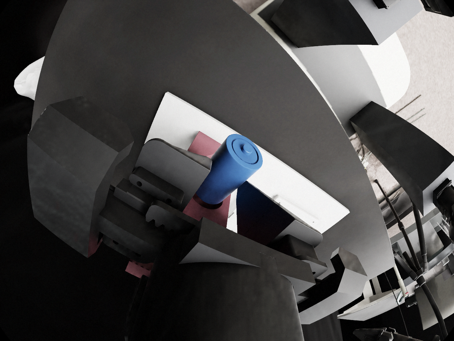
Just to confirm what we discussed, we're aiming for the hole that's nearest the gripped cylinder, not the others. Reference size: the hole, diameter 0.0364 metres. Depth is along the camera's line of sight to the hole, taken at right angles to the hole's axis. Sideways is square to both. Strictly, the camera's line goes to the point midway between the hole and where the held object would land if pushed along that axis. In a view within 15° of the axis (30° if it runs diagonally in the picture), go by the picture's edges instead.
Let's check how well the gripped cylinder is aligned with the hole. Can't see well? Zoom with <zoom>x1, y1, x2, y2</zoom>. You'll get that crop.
<zoom>150, 120, 270, 240</zoom>
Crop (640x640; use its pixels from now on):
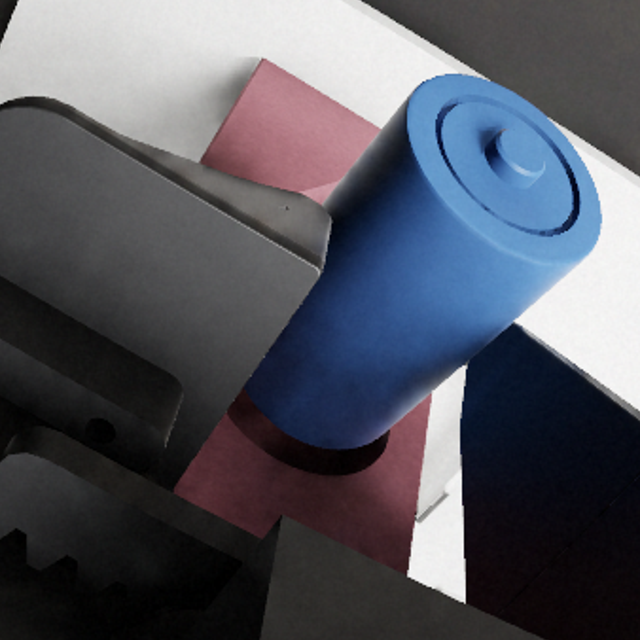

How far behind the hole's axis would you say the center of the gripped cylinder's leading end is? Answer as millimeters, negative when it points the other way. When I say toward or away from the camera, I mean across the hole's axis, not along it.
+2.8

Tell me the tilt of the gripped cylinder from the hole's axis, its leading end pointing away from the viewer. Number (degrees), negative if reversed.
+10.1
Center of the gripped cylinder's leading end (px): (317, 364)
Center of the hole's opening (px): (302, 388)
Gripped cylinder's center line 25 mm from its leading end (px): (389, 288)
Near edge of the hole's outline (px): (256, 445)
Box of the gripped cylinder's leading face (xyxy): [229, 283, 398, 452]
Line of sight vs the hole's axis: 49.7°
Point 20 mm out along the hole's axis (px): (360, 314)
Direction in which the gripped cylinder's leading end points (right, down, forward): [-0.52, 0.54, 0.66]
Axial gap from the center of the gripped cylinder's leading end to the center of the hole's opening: 4.1 mm
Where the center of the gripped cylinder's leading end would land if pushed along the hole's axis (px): (306, 378)
